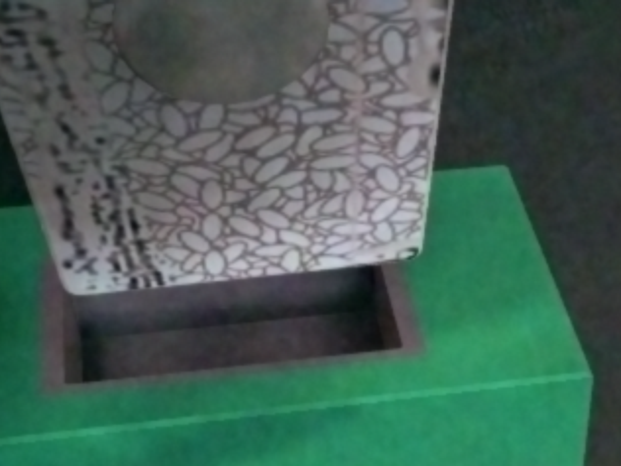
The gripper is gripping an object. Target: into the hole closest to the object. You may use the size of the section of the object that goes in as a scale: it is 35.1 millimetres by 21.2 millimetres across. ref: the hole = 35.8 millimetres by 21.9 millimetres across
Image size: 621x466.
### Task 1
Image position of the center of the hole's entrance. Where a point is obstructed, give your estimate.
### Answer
(228, 304)
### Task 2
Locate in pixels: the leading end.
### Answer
(233, 191)
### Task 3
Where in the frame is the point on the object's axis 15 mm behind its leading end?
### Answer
(222, 89)
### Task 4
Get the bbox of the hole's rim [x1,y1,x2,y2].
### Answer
[62, 233, 403, 385]
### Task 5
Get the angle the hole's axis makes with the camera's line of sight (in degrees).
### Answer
53
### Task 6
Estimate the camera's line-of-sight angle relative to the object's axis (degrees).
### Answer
37
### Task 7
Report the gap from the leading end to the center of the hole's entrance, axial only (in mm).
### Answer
16.5
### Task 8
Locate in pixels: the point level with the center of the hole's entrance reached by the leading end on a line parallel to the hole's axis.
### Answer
(250, 322)
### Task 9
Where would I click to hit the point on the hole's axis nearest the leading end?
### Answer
(210, 173)
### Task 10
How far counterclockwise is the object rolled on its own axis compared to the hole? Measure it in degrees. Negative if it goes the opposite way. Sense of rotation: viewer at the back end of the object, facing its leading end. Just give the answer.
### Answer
1
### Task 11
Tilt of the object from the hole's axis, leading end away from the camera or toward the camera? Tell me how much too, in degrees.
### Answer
21° away
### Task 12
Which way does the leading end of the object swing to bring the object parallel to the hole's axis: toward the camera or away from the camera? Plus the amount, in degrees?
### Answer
21° toward
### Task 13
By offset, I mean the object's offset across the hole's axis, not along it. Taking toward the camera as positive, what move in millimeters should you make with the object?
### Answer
-3.6 mm
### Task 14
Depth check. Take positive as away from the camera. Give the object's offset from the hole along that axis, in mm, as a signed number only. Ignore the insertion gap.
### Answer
-3.6
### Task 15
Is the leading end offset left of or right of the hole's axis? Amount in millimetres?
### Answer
2.1 mm right
